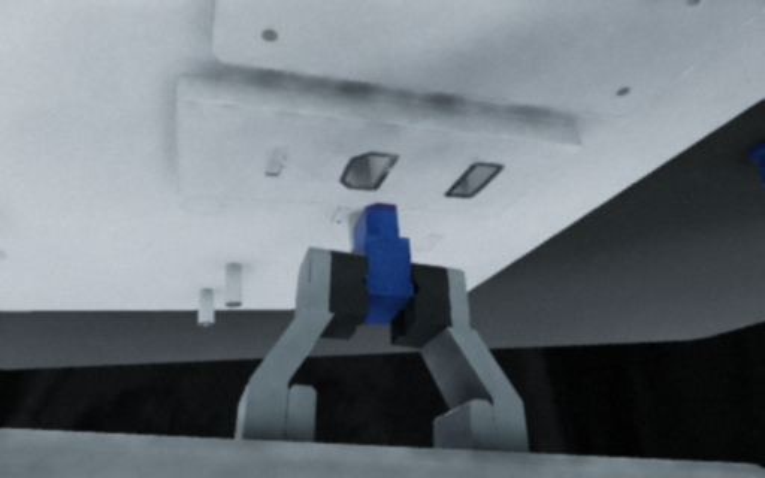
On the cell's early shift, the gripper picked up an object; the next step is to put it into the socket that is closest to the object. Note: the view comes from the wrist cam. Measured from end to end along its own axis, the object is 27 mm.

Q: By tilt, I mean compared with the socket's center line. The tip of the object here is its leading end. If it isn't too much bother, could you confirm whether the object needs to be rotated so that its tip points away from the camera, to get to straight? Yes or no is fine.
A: No

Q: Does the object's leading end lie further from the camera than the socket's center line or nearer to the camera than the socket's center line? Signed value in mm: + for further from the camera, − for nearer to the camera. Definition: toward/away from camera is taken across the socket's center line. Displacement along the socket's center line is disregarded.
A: -7.2

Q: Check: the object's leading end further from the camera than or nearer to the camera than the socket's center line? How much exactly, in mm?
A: 7.2 mm nearer
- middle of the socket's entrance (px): (366, 171)
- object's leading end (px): (372, 219)
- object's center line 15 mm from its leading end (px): (376, 267)
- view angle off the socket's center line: 61°
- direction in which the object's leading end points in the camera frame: [-0.08, -0.88, 0.46]
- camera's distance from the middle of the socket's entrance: 16.7 cm
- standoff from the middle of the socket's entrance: 19.1 mm
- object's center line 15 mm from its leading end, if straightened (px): (377, 269)
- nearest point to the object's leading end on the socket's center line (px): (372, 229)
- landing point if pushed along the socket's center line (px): (366, 159)
